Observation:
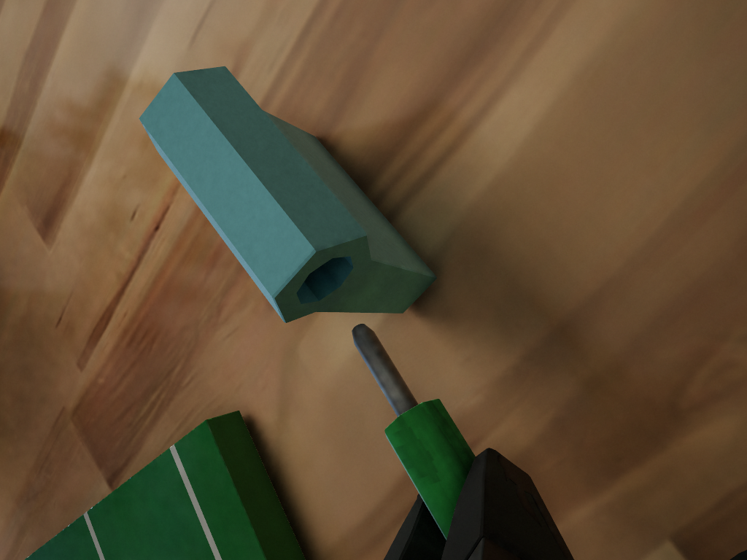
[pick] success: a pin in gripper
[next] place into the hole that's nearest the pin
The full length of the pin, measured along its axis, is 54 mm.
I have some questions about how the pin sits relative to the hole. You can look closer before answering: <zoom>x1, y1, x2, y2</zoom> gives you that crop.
<zoom>220, 240, 540, 560</zoom>
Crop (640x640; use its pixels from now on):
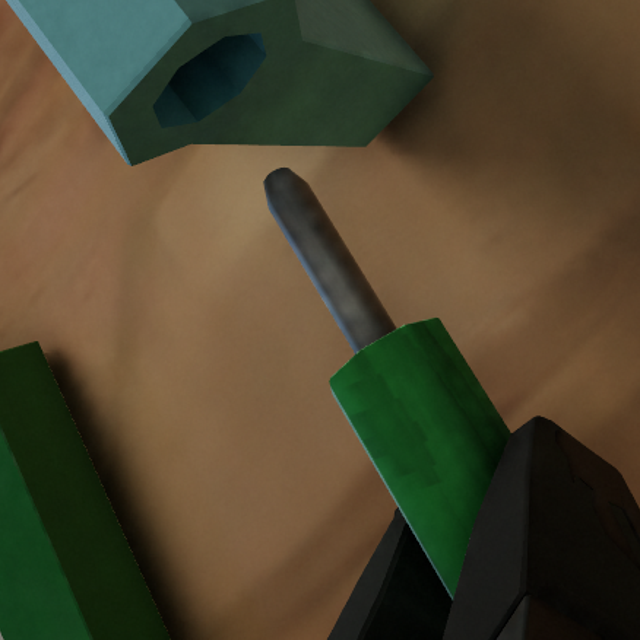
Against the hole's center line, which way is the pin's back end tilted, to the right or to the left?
left
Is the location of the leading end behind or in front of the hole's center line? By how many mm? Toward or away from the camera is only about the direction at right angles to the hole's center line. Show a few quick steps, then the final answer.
Leading end at [275, 174], hole at [210, 80]
Gap along the axis ≈ 9.0 mm
Pushed straight in, it lands at [228, 114]
Its miss has a component of 37.4 px away from the viewer
Scale that way ≈ 3.8 px/mm
Offset = 37.4 / 3.8 = 9.8 mm
Answer: behind, 9.8 mm
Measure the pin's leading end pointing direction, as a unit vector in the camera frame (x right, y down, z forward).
[-0.49, -0.78, 0.40]
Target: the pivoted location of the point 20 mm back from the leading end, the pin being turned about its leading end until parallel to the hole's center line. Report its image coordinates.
[385, 314]
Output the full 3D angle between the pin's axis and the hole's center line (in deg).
7 degrees
